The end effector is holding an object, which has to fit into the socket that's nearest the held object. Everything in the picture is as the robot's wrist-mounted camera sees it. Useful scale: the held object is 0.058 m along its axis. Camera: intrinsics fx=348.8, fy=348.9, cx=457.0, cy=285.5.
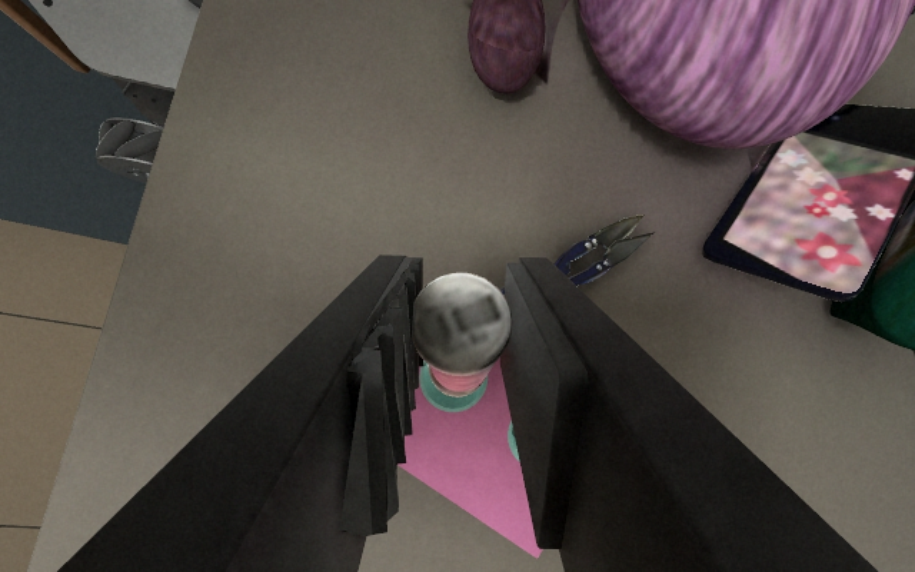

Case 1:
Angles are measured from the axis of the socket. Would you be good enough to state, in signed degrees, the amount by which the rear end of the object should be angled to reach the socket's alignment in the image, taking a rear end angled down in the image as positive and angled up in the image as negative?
+22°
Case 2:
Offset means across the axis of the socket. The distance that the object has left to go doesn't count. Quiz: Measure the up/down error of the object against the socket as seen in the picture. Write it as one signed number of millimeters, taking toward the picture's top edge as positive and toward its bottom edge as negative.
+5.8 mm
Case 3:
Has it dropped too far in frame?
No
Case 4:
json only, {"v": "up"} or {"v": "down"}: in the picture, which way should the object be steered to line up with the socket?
{"v": "down"}
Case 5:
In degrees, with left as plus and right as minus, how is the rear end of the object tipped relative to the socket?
-4°
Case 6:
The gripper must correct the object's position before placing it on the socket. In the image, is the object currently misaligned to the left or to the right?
To the right
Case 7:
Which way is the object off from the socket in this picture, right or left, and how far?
Right, 2.2 mm
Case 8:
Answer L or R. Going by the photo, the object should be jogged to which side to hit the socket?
L
